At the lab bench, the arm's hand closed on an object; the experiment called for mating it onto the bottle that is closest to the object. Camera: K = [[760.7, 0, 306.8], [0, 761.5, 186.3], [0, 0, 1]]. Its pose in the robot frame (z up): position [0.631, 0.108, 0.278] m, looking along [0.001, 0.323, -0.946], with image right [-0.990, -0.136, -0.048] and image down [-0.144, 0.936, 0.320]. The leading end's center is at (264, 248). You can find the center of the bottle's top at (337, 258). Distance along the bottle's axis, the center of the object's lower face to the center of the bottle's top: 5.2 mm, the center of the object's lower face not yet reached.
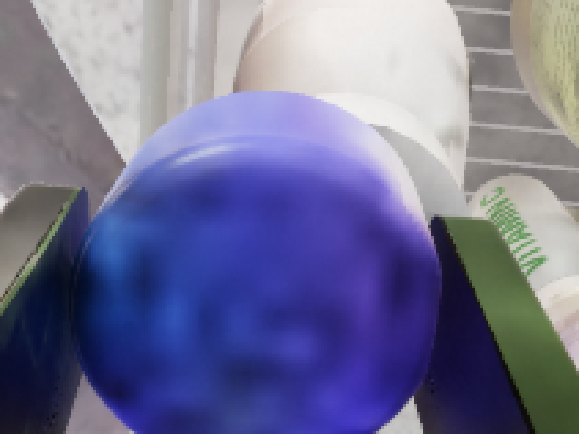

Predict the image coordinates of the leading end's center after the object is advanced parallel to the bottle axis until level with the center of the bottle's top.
(269, 232)
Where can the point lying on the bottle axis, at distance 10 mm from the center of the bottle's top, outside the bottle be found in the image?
(337, 293)
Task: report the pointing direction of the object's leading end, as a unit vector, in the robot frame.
[0.07, -0.09, -0.99]
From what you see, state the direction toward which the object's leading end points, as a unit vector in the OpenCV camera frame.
[-0.01, -0.41, 0.91]
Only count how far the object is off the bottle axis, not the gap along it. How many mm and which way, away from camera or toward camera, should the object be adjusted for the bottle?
2.3 mm away from the camera.
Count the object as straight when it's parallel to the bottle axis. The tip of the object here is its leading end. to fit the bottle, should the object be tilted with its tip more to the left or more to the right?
right
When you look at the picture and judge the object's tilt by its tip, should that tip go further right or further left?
The tip should go further right.
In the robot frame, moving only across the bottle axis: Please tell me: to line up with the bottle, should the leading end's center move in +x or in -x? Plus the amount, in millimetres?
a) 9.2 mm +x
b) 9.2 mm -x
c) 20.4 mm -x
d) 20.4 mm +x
b
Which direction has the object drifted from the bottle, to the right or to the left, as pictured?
It has drifted to the left.
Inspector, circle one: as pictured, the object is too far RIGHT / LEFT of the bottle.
Left
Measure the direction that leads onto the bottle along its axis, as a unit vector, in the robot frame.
[0.00, 0.00, -1.00]
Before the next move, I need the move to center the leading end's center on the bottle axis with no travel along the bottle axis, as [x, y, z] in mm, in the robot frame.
[-9.2, 2.2, 0.0]
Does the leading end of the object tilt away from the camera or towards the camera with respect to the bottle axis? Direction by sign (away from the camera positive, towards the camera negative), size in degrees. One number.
-5
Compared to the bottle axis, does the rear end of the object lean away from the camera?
Yes
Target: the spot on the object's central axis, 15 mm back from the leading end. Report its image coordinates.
(258, 319)
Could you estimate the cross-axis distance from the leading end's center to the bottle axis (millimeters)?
9.4 mm
